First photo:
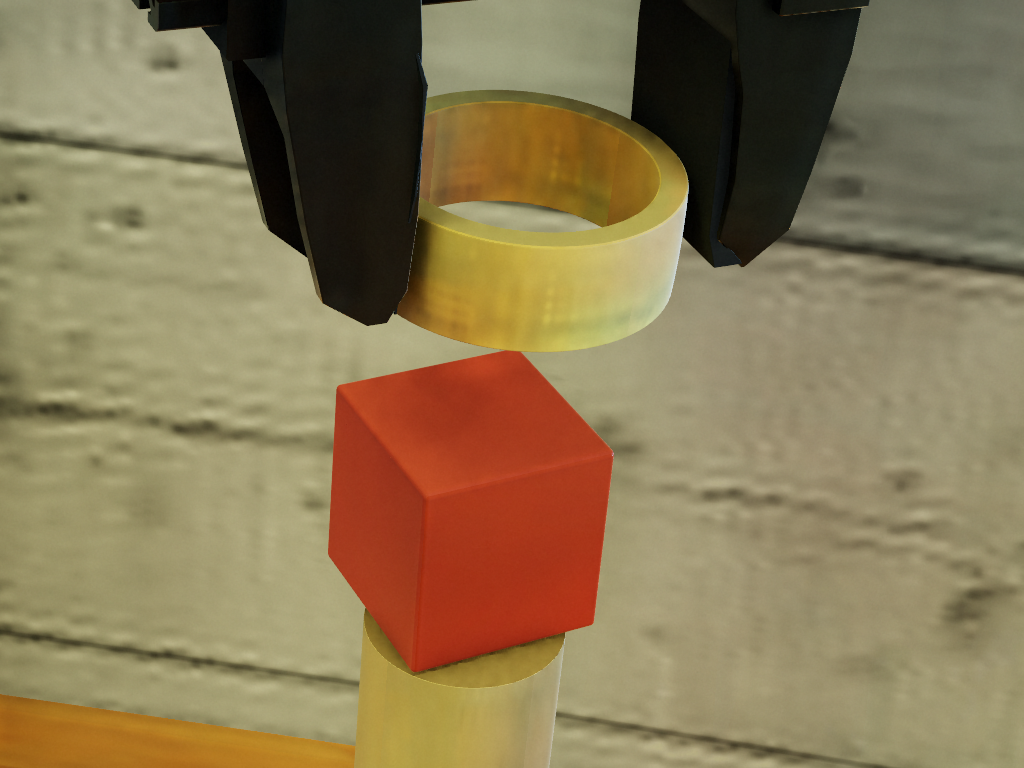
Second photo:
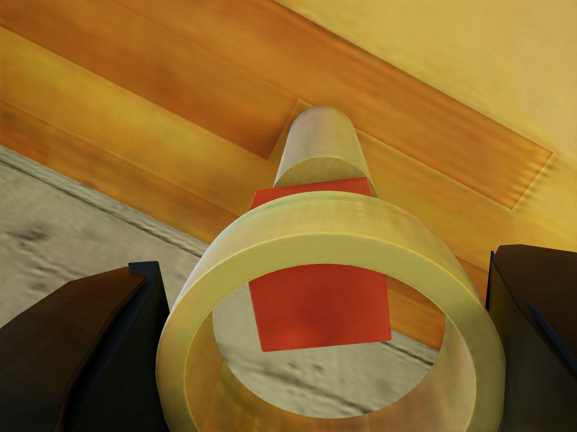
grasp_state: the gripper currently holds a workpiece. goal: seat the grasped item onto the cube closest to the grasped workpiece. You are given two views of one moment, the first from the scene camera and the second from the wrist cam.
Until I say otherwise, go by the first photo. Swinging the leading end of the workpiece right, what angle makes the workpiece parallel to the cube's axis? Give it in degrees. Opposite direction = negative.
1
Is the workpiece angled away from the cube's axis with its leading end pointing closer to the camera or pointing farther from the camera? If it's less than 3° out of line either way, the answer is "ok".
ok
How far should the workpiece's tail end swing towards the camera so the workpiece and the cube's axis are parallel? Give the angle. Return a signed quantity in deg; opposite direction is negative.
-1
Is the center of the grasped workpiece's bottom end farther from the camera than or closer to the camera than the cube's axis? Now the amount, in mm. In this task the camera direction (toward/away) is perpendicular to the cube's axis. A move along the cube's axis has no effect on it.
closer, 12 mm
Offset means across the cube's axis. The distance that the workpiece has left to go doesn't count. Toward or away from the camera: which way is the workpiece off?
Toward the camera
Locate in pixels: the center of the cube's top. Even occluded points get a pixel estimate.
[473, 416]
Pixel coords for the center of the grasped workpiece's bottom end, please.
[513, 266]
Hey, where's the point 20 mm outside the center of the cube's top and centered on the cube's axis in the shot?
[485, 293]
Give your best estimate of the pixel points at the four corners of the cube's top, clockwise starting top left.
[333, 382], [518, 344], [617, 451], [424, 496]
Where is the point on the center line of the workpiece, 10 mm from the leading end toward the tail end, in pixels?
[522, 197]
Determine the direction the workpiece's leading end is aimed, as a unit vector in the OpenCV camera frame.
[-0.11, 0.83, 0.55]
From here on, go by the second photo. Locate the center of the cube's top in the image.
[317, 291]
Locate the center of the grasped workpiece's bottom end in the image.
[326, 325]
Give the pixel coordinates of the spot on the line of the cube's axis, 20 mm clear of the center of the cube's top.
[317, 348]
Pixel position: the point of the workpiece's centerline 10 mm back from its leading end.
[326, 368]
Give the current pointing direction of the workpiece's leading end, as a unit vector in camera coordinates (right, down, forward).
[0.08, -0.34, 0.94]
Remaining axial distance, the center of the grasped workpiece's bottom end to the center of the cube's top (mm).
31 mm
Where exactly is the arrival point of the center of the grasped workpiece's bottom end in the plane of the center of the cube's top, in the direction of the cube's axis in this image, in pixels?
[324, 238]
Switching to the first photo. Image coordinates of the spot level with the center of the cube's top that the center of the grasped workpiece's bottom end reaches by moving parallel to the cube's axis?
[494, 467]
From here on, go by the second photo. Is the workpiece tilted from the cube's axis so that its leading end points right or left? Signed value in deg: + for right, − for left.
1
